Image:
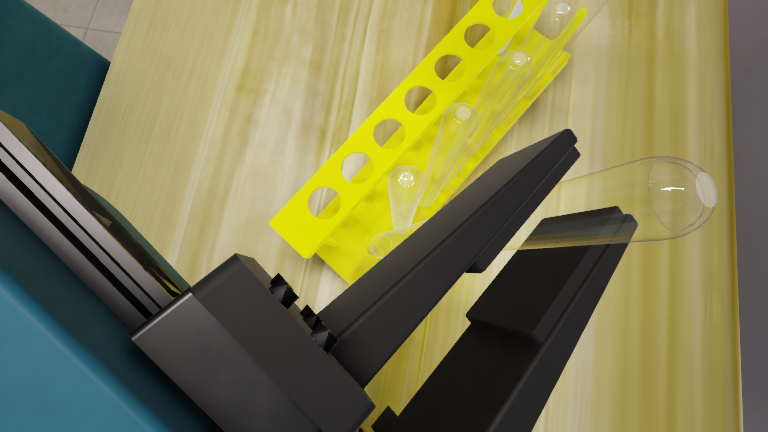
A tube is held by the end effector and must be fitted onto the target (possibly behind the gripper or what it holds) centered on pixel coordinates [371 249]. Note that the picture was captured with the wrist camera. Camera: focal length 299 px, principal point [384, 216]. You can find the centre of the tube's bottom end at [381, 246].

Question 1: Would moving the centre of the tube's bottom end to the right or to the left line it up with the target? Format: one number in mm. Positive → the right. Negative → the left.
-6.8
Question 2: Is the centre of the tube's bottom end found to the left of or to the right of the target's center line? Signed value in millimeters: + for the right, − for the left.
6.8
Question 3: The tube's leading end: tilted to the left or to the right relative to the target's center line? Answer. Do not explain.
left
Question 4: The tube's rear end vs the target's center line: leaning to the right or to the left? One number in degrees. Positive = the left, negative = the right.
-23
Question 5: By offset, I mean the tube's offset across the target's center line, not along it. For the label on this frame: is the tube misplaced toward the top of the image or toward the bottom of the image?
Top
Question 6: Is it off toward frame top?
Yes
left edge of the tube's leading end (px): [370, 245]
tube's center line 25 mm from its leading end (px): [397, 243]
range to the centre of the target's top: 19.1 cm
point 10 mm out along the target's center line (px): [370, 248]
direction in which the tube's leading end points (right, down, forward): [-0.35, 0.15, 0.92]
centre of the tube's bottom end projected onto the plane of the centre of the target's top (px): [381, 246]
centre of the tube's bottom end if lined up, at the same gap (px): [370, 248]
